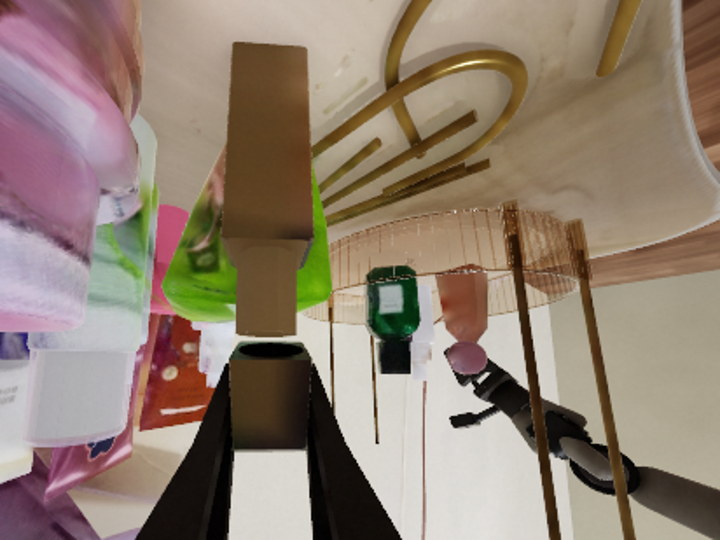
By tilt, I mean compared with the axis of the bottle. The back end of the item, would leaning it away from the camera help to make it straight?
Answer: No

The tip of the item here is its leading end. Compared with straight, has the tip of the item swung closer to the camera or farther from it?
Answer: closer

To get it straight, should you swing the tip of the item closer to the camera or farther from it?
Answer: farther

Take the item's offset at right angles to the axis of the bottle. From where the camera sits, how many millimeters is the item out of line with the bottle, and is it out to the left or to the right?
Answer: 1.6 mm, to the right

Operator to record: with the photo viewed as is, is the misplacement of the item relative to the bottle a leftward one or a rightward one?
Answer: Rightward
